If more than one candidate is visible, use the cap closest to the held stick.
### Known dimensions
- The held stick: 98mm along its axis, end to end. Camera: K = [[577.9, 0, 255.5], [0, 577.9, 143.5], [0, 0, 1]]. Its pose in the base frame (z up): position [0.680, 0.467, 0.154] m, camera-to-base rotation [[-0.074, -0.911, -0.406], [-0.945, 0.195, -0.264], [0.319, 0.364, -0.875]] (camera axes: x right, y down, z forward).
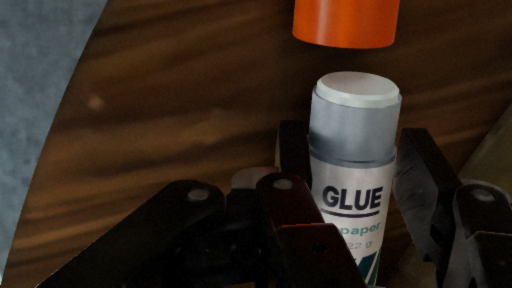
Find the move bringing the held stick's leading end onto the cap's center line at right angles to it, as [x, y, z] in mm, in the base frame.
[0.6, 4.4, -3.3]
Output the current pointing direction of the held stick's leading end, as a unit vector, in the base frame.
[0.99, -0.11, 0.04]
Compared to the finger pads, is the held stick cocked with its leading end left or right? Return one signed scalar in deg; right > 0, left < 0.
-1
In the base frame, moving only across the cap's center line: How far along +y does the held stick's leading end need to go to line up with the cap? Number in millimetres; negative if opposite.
4.4
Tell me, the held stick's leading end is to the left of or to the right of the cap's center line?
right
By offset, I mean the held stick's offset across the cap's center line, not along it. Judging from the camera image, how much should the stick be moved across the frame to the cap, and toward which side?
5.5 mm toward the left
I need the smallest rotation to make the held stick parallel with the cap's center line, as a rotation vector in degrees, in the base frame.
[0, 3, -1]
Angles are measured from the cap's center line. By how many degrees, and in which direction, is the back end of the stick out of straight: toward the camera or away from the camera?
3°, away from the camera
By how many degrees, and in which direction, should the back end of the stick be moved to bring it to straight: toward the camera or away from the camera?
3°, toward the camera
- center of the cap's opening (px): [342, 37]
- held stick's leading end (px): [358, 82]
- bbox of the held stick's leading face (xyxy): [317, 69, 399, 95]
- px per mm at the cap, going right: 3.7
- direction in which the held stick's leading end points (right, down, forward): [0.05, -0.91, -0.41]
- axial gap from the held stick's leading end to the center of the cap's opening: 11.6 mm
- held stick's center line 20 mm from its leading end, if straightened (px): [350, 149]
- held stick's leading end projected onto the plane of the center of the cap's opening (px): [363, 39]
